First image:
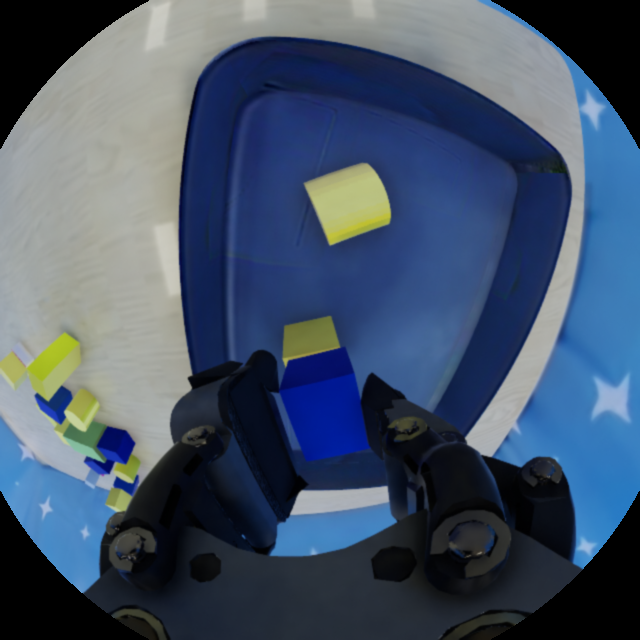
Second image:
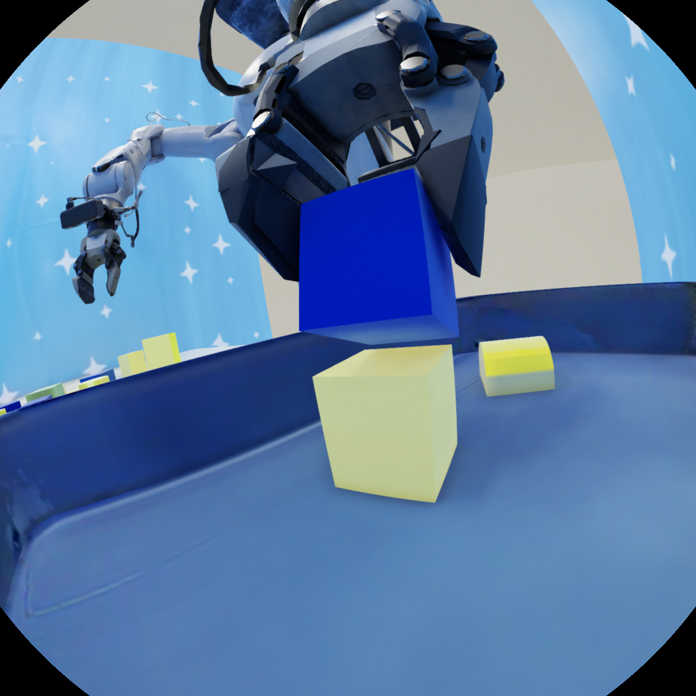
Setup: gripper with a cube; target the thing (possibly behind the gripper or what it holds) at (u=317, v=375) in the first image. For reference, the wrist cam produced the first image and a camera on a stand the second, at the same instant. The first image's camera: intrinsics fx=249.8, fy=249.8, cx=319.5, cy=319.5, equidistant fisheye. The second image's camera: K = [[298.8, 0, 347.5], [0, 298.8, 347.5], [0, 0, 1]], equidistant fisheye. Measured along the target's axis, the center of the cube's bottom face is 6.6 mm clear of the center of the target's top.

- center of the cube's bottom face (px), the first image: (325, 386)
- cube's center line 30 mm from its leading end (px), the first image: (328, 422)
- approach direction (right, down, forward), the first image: [-0.08, -0.46, 0.88]
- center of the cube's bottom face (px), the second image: (392, 334)
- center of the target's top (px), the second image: (388, 359)
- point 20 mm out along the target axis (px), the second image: (376, 279)
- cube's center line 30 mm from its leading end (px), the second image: (384, 220)
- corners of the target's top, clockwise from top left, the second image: (310, 377), (364, 349), (452, 343), (427, 374)
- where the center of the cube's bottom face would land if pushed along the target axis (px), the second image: (396, 361)
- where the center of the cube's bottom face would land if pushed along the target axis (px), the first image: (324, 378)

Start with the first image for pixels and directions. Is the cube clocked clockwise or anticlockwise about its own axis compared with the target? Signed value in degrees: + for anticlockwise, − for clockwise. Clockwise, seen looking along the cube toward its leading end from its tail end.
2

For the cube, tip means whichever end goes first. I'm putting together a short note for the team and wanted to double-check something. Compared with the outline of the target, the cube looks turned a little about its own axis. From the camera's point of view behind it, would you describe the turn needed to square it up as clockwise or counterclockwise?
Clockwise

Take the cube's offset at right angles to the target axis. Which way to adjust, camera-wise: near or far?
Near.

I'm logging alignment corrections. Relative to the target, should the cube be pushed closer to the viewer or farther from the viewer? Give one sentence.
It should be pushed closer to the viewer.

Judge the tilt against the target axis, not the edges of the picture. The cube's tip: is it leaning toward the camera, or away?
away

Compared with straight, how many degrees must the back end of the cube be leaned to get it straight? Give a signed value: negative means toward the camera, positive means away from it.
+16°

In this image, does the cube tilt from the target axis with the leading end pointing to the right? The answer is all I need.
yes

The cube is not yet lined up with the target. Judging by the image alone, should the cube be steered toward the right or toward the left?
Toward the left

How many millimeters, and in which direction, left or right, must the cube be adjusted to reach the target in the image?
3 mm, left

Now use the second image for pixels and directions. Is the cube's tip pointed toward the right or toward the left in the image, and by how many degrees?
Toward the left, 6°

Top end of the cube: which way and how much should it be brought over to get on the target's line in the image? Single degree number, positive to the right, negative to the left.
-6°
